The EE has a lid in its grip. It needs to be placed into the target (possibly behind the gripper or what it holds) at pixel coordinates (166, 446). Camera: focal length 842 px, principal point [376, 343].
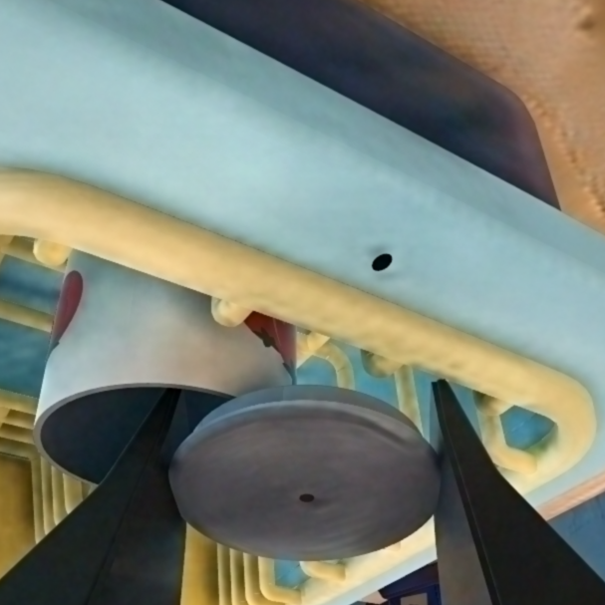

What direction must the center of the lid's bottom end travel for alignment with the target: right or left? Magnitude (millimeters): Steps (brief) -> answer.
Leading end at [308, 460], target at [166, 446]
Gap along the axis ≈ 4.2 mm
Pushed straight in, it lands at [308, 438]
Its miss has a component of 140.8 px right
Scale that way ≈ 5.76 px/mm
Offset = 140.8 / 5.76 = 24.4 mm
So: left, 24.4 mm
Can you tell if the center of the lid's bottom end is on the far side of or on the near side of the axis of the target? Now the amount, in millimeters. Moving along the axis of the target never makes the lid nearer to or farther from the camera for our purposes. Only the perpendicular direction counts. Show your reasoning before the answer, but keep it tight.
Leading end at [308, 460], target at [166, 446]
Gap along the axis ≈ 4.2 mm
Pushed straight in, it lands at [308, 438]
Its miss has a component of 11.7 px to the near side
Scale that way ≈ 2.67 px/mm
Offset = 11.7 / 2.67 = 4.4 mm
So: near side, 4.4 mm
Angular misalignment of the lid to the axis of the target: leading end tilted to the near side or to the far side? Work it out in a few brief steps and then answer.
If it were straight, the lid would be seen about 63° from end-on
It's seen about 55° from end-on
Its tail end leans 63 - 55 = 8° to the near side, so its leading end points to the far side
So: far side
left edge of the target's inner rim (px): [40, 443]
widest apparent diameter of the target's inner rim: 248 px
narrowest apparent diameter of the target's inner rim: 111 px
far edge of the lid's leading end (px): [298, 522]
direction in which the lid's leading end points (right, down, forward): [-0.03, -0.73, 0.68]
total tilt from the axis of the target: 9 deg
